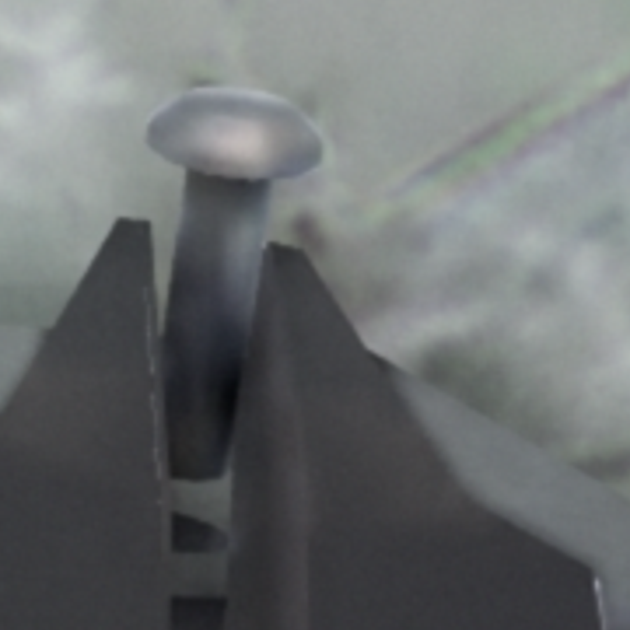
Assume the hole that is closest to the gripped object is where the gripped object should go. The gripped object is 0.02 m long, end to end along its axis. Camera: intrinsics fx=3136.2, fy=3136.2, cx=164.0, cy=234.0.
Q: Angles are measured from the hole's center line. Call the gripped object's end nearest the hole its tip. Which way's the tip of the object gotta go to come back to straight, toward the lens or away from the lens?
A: Toward
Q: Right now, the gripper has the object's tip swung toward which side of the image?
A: Right
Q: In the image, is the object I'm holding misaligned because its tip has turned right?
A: Yes
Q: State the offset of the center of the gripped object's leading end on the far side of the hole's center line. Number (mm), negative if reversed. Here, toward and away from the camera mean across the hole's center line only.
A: +5.2
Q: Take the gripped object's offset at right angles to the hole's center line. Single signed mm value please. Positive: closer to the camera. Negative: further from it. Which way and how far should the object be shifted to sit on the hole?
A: 5.2
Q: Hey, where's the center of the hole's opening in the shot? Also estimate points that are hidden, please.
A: (164, 529)
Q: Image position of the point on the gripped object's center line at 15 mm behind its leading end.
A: (227, 198)
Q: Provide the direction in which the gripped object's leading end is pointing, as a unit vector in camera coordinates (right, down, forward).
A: [-0.13, 0.93, 0.35]
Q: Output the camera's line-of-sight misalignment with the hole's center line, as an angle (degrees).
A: 73
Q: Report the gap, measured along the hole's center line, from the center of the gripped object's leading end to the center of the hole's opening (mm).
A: 2.2
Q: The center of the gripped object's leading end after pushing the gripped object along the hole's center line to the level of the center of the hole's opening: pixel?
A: (178, 503)
